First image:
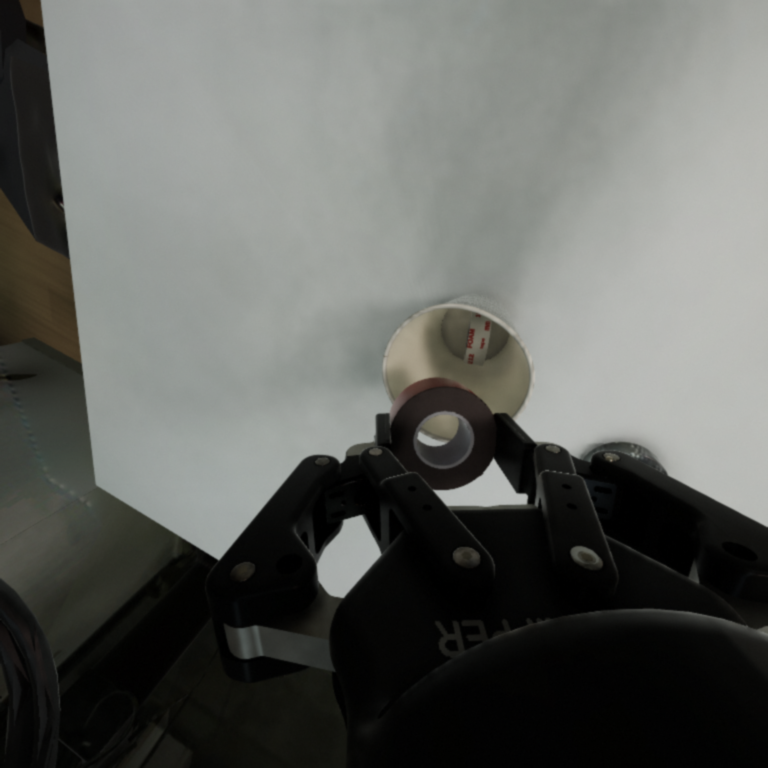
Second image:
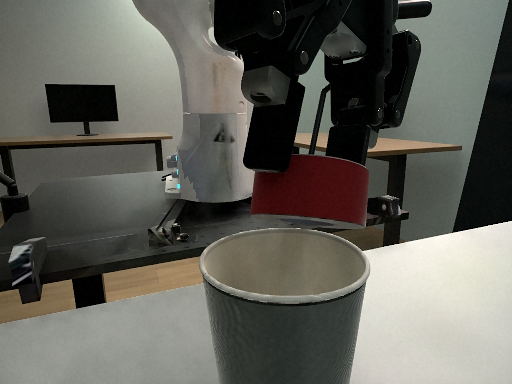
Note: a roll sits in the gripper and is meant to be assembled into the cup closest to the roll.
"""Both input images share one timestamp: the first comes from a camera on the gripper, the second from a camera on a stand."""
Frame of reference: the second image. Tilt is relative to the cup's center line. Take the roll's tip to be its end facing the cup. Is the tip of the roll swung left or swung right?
It's swung left.

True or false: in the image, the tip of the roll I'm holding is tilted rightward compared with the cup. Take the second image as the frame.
False

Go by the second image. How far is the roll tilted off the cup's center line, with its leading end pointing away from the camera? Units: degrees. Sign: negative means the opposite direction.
-22.5

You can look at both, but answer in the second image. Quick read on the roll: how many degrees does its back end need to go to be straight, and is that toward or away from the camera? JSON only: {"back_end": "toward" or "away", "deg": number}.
{"back_end": "toward", "deg": 22.5}

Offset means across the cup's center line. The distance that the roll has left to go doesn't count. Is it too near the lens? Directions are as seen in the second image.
Yes
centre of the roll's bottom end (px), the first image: (435, 424)
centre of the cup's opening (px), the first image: (452, 378)
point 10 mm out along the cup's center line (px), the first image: (449, 384)
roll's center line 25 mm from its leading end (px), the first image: (444, 440)
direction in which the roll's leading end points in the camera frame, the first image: [-0.01, -0.19, 0.98]
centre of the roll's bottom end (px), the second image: (306, 222)
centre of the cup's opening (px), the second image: (283, 256)
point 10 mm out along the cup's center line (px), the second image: (283, 238)
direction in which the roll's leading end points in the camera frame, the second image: [-0.11, 0.98, -0.15]
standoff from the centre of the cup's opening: 24.2 mm
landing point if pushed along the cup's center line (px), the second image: (305, 270)
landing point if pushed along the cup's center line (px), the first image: (443, 406)
